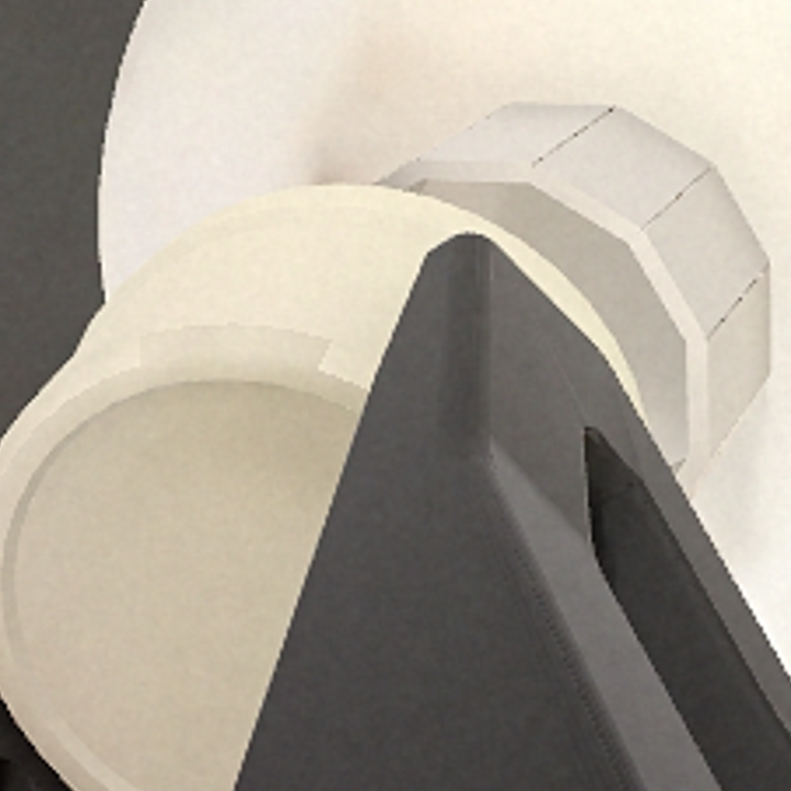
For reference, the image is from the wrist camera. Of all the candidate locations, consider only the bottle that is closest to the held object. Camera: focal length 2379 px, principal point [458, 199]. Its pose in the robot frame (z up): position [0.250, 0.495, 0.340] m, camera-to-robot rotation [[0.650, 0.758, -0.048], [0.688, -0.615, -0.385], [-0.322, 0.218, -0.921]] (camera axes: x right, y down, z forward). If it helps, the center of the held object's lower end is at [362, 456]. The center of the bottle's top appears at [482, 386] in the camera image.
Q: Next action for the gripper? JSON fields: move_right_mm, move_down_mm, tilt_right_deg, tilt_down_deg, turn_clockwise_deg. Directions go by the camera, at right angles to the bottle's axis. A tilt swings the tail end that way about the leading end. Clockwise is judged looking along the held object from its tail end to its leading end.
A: {"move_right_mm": 7.6, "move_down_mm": -4.8, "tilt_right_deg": -6, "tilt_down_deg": -4, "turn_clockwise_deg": 0}

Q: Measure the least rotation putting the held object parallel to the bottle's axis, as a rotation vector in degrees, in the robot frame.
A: [2, -7, 0]

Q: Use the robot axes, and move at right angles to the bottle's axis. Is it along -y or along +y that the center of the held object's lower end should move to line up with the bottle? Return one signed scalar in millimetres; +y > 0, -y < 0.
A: 8.8

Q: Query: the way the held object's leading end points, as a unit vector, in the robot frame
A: [-0.13, -0.04, -0.99]

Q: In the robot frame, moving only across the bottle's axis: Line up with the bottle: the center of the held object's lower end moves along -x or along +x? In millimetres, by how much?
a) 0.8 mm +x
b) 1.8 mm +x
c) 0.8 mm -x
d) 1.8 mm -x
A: b
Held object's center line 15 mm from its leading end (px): [302, 549]
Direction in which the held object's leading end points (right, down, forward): [0.21, -0.29, 0.93]
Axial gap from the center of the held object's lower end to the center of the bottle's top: 3.3 mm
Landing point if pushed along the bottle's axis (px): [378, 441]
